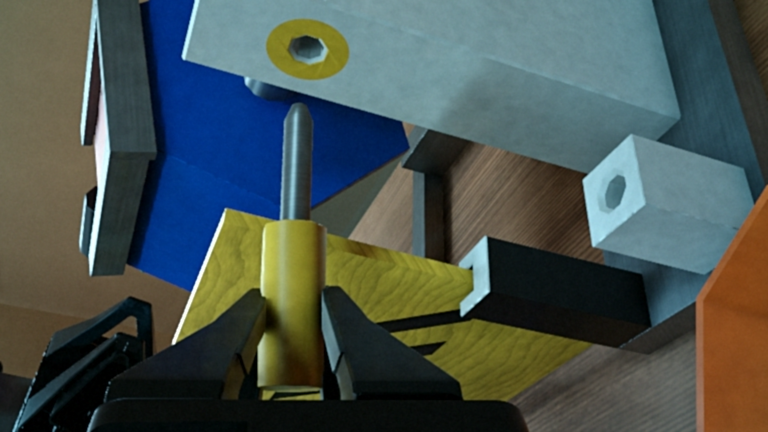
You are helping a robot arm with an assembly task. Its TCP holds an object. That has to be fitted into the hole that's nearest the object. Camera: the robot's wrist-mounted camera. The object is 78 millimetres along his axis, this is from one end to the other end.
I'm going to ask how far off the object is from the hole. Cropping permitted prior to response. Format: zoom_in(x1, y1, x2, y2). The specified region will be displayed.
zoom_in(190, 0, 450, 260)
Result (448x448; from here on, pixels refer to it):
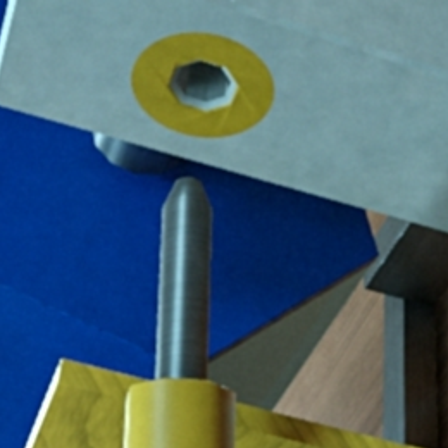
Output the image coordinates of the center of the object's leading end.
(188, 181)
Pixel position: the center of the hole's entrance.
(202, 87)
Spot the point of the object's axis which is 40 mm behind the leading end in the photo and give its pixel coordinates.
(180, 417)
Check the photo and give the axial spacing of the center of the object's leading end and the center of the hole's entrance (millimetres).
30 mm
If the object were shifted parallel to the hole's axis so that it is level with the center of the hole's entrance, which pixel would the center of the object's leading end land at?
(203, 54)
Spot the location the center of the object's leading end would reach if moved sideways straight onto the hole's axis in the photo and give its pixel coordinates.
(188, 213)
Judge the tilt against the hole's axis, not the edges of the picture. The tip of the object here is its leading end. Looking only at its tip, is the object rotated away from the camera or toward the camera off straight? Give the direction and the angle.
Toward the camera, 15°
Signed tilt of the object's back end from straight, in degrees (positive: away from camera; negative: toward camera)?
+15°
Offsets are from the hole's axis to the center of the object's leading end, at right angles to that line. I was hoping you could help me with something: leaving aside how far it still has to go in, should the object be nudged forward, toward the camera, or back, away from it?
back
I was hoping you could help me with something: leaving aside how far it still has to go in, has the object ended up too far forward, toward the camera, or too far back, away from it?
forward
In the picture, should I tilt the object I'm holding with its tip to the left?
No
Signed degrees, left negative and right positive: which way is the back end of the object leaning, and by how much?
+4°
